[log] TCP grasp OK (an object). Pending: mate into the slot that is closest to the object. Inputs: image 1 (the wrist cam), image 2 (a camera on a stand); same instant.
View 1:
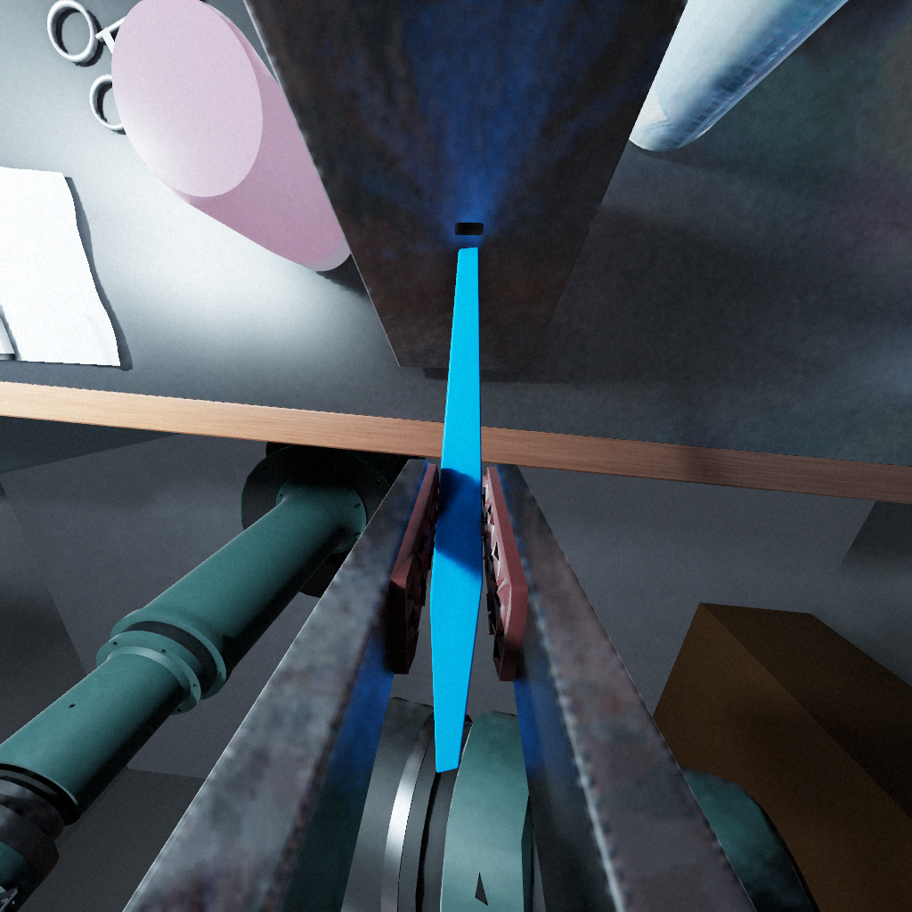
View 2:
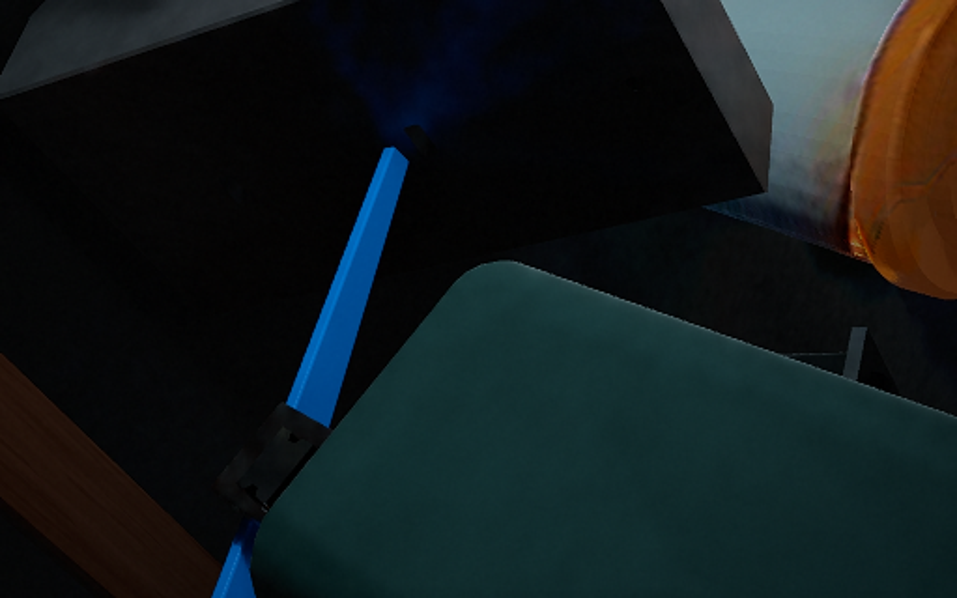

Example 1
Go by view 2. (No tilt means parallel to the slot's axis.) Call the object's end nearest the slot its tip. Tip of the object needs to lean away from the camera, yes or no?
Yes
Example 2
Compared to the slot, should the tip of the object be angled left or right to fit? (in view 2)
Left.
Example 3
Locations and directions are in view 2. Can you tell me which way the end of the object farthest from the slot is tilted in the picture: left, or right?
Left
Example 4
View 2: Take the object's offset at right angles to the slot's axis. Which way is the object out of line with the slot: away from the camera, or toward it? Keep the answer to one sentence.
It is out of line away from the camera.
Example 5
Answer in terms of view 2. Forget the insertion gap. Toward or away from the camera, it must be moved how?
Toward the camera
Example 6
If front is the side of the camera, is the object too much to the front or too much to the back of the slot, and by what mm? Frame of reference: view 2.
Too much to the back, 3.4 mm.
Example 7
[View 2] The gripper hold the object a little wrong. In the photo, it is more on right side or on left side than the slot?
Left side
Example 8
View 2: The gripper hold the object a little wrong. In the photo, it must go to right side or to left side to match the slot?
Right side
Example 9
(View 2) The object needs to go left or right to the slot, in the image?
Right
